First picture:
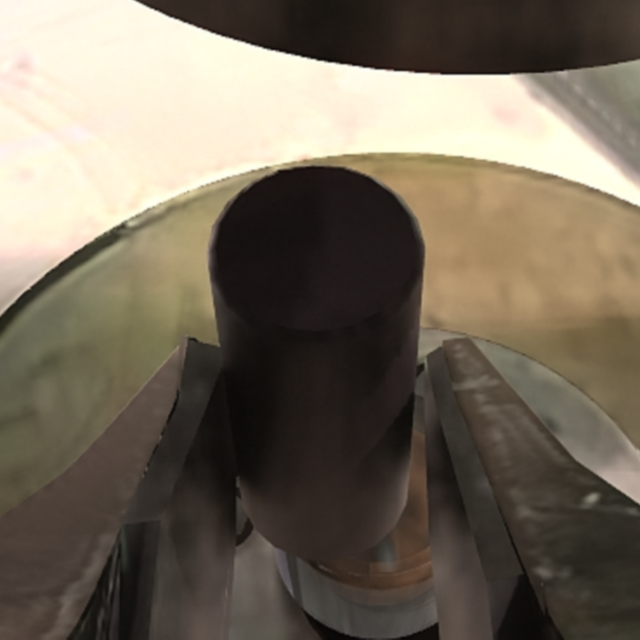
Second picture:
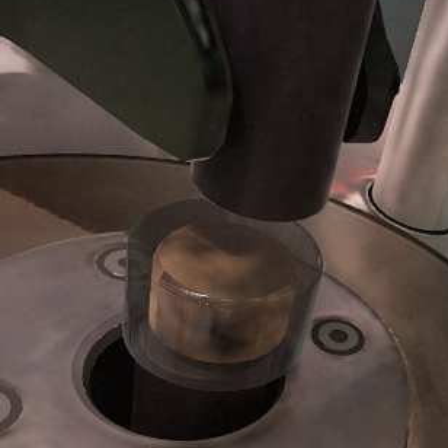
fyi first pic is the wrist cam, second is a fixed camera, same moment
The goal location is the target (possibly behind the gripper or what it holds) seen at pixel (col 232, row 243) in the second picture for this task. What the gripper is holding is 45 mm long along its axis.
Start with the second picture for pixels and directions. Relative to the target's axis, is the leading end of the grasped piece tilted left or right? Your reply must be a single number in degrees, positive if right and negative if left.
-0.2
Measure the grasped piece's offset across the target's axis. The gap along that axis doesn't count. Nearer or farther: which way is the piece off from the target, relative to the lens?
Farther
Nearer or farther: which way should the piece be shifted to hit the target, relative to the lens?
Nearer
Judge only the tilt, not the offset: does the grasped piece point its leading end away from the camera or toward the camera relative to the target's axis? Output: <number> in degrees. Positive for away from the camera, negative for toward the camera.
0.1
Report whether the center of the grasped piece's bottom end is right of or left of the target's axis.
Right
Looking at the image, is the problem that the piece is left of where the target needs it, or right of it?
It's right of it.
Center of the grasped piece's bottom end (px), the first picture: [323, 484]
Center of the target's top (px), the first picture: [378, 479]
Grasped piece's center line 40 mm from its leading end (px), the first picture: [316, 277]
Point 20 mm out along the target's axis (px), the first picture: [381, 391]
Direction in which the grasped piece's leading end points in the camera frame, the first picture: [0.04, 0.58, 0.81]
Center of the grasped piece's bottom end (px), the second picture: [261, 187]
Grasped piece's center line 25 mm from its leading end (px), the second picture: [292, 15]
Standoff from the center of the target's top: 5.8 mm
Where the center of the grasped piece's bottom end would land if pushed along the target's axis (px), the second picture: [256, 220]
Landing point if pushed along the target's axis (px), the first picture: [324, 507]
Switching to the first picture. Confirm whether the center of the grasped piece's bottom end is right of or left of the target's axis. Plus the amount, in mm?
Left, 5.9 mm
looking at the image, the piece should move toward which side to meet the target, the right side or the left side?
the right side
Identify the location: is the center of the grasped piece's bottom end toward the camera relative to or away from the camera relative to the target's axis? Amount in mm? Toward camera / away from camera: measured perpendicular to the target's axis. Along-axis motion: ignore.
Toward, 3.5 mm
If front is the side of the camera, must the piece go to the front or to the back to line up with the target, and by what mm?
To the back, 3.5 mm.
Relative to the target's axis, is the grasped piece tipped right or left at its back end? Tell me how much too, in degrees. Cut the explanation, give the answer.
Left, 0.1 degrees
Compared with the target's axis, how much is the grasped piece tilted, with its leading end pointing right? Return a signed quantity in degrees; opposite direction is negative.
0.1
